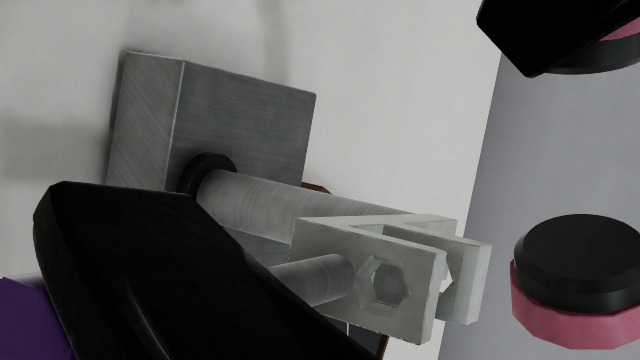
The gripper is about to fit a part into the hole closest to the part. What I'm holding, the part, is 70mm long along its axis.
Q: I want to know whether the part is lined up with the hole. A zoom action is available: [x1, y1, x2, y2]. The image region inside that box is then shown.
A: [220, 160, 420, 360]
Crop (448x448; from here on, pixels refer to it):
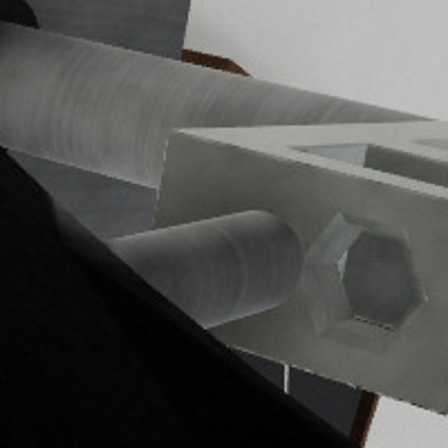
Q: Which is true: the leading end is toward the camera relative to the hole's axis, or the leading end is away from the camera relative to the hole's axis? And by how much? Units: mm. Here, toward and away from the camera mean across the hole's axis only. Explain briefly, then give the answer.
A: Leading end at [275, 255], hole at [360, 282]
Gap along the axis ≈ 10.4 mm
Pushed straight in, it lands at [331, 245]
Its miss has a component of 21.0 px away from the camera
Scale that way ≈ 10.29 px/mm
Offset = 21.0 / 10.29 = 2.0 mm
So: away, 2.0 mm
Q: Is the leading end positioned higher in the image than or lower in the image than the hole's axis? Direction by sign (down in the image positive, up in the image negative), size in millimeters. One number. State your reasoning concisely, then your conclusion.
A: Leading end at [275, 255], hole at [360, 282]
Gap along the axis ≈ 10.4 mm
Pushed straight in, it lands at [331, 245]
Its miss has a component of 41.9 px up in the image
Scale that way ≈ 11.58 px/mm
Offset = 41.9 / 11.58 = 3.6 mm
So: -3.6
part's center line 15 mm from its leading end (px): [177, 280]
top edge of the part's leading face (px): [266, 214]
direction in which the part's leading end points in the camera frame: [0.51, -0.02, 0.86]
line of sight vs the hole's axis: 26°
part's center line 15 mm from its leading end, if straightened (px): [180, 271]
